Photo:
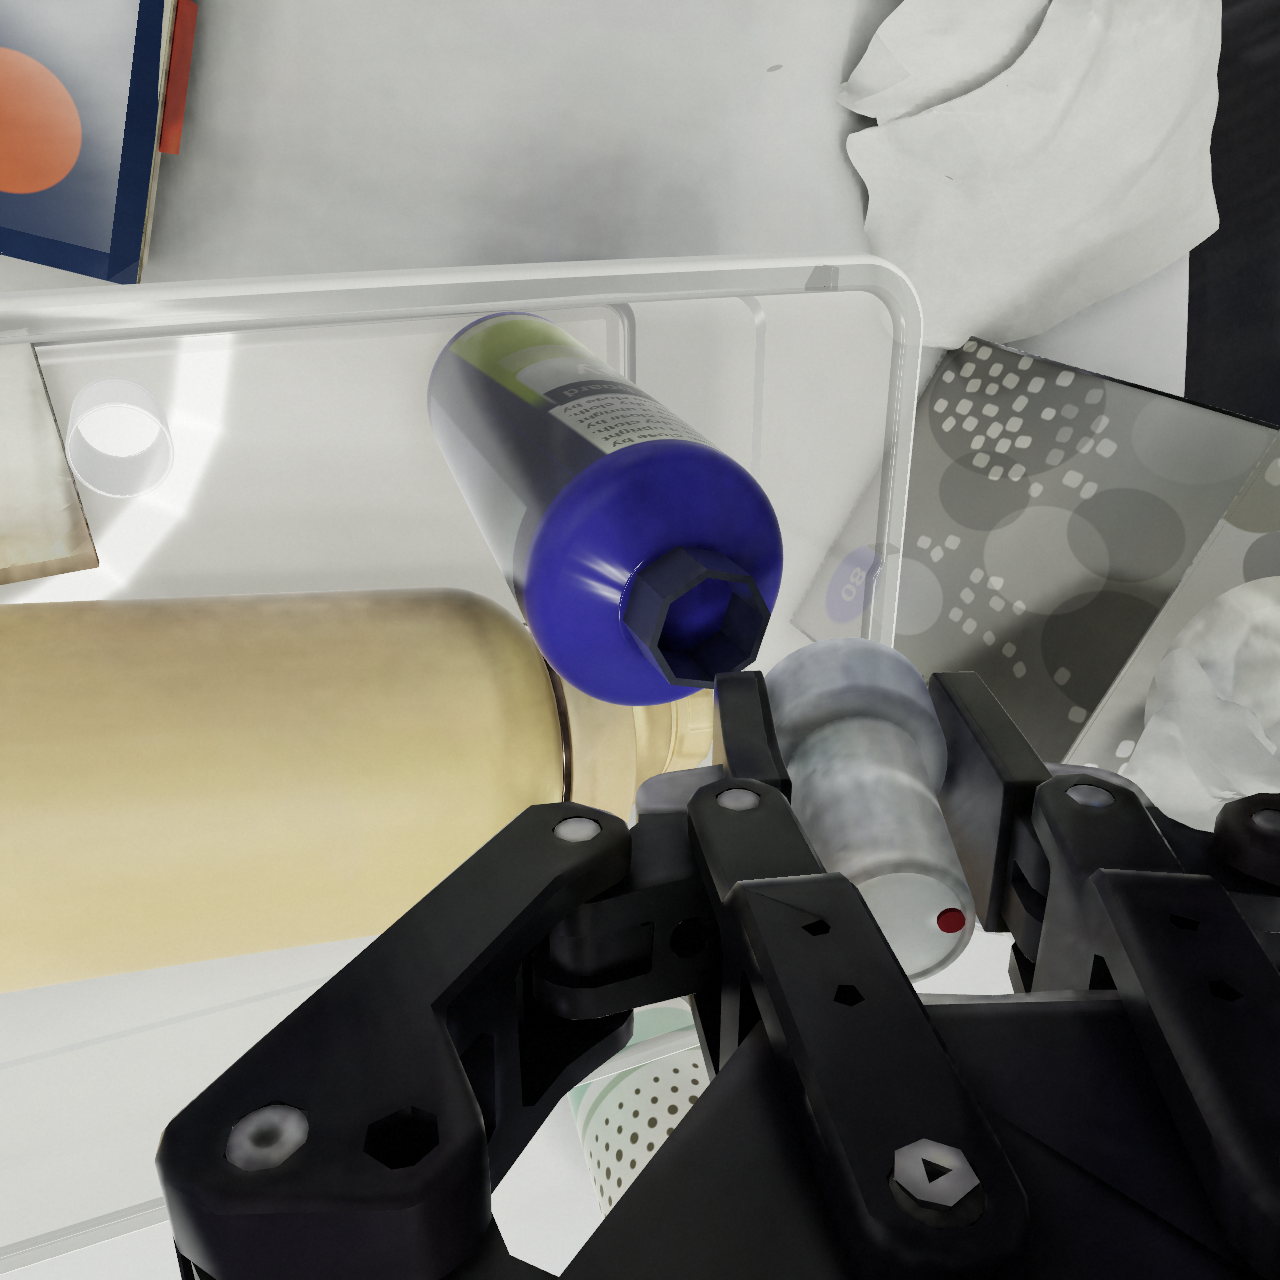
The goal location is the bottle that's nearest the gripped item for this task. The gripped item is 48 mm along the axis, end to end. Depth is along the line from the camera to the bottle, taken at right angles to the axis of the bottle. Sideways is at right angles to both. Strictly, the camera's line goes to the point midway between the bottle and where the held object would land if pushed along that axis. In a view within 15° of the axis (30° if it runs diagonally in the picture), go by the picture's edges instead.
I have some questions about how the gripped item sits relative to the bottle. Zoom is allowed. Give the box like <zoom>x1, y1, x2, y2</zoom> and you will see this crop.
<zoom>610, 380, 1280, 1050</zoom>
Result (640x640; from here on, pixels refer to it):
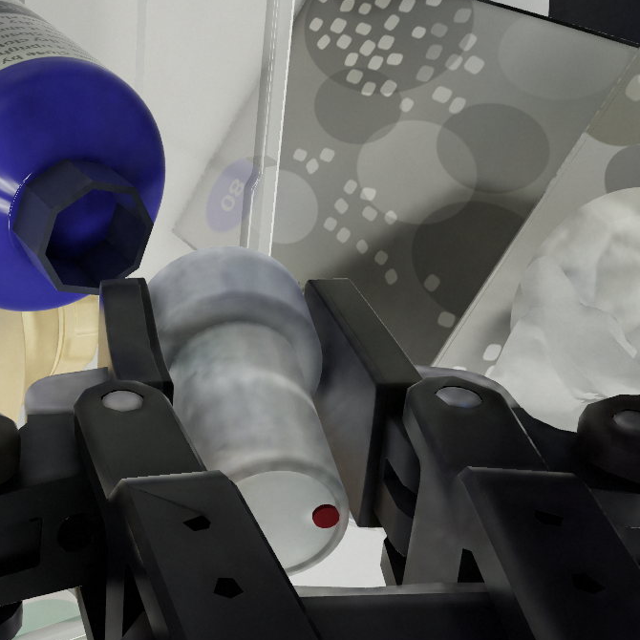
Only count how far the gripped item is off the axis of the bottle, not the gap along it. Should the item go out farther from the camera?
No
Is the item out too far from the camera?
Yes
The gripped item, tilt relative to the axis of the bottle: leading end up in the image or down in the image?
up
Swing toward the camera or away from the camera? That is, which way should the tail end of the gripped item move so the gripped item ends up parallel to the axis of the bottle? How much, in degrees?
away, 15°
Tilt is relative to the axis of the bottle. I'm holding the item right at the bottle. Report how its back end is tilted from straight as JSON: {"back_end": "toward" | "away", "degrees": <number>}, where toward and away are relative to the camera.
{"back_end": "toward", "degrees": 15}
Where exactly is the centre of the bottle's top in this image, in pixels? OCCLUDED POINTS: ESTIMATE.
[96, 239]
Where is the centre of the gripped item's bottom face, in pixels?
[218, 322]
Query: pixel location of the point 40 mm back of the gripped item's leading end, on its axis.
[273, 482]
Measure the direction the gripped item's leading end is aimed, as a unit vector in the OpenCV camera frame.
[-0.02, -0.45, 0.89]
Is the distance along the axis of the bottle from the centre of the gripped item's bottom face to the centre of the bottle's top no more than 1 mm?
no
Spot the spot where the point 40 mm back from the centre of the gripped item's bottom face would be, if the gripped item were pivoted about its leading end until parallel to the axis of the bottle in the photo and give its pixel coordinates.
[381, 464]
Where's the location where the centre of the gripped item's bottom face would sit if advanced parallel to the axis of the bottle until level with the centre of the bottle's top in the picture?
[141, 254]
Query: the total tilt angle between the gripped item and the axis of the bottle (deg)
22°
